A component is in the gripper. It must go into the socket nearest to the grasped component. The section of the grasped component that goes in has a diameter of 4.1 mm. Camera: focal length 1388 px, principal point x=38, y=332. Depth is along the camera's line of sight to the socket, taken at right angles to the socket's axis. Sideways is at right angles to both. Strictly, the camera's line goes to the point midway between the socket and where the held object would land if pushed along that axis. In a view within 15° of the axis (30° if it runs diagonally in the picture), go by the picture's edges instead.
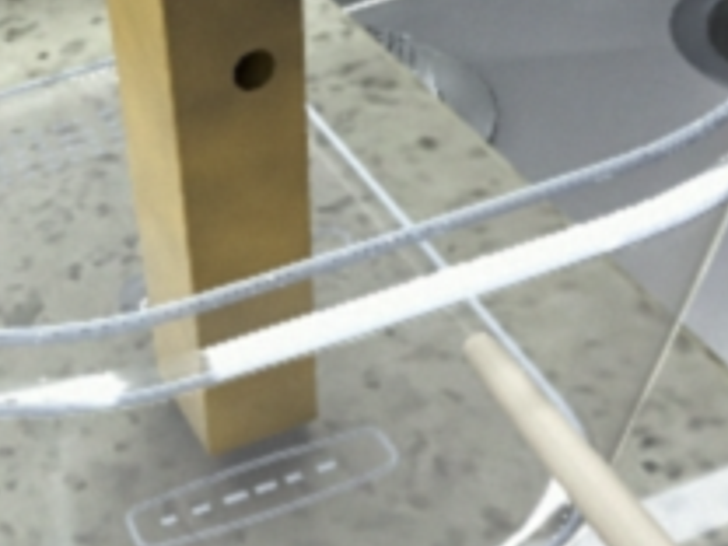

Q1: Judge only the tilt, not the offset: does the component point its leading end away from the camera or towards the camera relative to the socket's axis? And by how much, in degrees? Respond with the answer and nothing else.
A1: Towards, 2°

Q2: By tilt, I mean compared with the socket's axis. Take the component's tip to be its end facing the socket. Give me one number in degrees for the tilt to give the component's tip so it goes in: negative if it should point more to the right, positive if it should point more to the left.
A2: +3°

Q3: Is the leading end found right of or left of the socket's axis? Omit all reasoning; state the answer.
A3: Left

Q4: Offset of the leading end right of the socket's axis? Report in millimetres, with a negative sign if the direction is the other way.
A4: -2.3
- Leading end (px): x=473, y=340
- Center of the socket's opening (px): x=254, y=70
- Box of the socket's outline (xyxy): [233, 49, 274, 90]
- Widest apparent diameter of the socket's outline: 47 px
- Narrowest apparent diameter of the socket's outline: 35 px
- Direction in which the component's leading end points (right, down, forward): [-0.30, -0.64, 0.71]
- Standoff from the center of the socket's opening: 54.5 mm
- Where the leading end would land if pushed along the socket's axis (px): x=233, y=76
